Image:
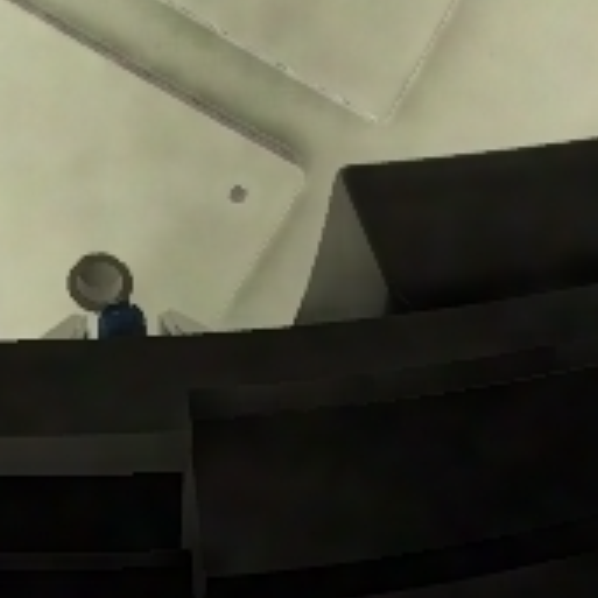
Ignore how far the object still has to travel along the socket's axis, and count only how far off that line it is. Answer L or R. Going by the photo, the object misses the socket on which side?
R
